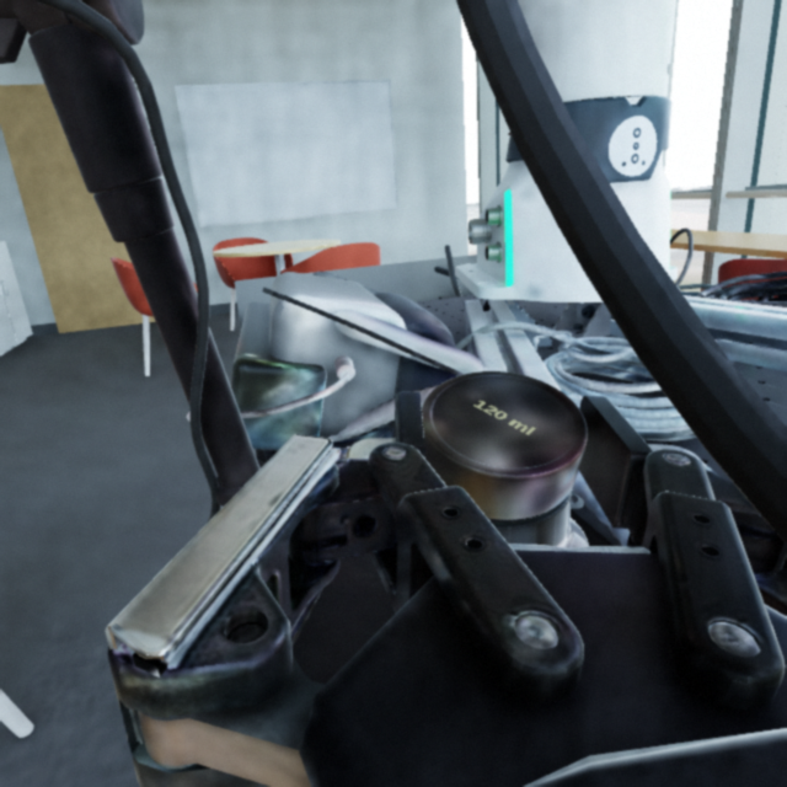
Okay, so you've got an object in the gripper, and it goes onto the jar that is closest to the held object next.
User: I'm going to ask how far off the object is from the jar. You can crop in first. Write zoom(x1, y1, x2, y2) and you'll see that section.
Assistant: zoom(340, 330, 610, 600)
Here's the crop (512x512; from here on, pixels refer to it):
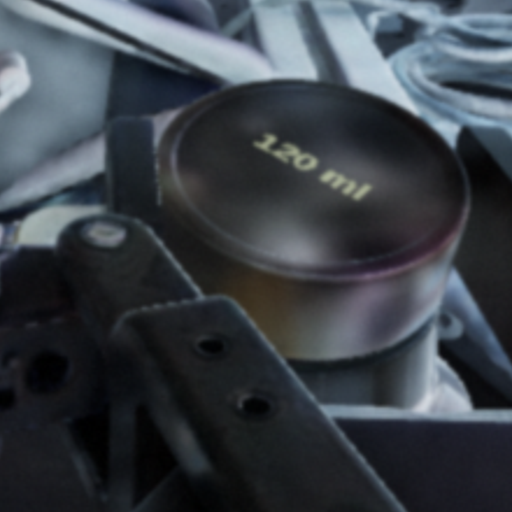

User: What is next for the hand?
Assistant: Swing the object's upper end 8° left and 15° away from the camera, pivoting on its leading end. Move the object 0.8 mm away from the camera. Then guide it straight on.
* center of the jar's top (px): [295, 291]
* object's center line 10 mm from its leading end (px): [305, 197]
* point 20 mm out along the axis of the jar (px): [293, 179]
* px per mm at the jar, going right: 6.2
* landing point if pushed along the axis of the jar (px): [297, 293]
